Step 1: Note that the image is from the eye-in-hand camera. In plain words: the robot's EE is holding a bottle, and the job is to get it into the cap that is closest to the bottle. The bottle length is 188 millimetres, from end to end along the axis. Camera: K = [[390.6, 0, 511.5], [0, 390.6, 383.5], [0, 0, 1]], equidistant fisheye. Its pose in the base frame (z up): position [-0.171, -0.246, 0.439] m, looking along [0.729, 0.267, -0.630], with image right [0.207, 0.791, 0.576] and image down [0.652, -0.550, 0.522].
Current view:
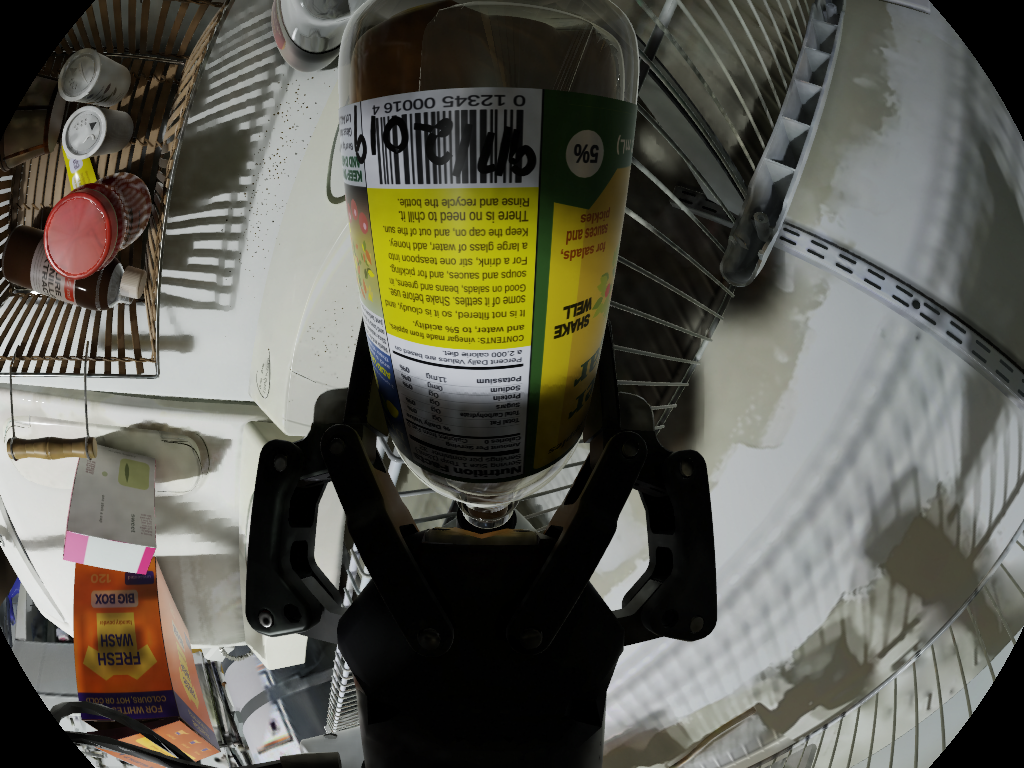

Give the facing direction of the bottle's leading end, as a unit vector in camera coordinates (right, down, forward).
[-0.04, 0.77, 0.63]

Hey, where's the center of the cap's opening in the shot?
(487, 516)

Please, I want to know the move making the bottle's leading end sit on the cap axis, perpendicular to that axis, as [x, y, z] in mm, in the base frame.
[0.8, 1.6, -1.4]

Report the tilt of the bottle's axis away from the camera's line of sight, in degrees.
32°

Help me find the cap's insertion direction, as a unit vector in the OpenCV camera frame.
[-0.15, 0.82, 0.55]

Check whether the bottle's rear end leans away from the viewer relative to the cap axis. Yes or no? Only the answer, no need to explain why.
No

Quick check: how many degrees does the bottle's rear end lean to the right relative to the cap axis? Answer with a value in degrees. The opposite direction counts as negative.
-6

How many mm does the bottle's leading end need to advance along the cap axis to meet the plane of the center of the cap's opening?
9.8 mm

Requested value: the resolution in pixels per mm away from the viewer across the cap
1.6

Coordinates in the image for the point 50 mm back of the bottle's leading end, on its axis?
(487, 436)

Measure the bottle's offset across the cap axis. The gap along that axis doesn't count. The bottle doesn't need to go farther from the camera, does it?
Yes, it does.

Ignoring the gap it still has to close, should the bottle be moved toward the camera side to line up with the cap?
No

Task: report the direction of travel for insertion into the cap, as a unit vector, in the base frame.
[0.90, -0.43, 0.00]

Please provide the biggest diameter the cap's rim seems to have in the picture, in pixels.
55 px

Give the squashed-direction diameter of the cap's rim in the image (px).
43 px

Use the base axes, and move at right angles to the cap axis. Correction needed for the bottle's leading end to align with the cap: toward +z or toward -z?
-z

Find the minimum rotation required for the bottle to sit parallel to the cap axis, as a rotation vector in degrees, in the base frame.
[0, -1, -9]

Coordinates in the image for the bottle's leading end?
(487, 507)

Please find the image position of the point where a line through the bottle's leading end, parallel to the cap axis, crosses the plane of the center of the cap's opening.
(485, 519)
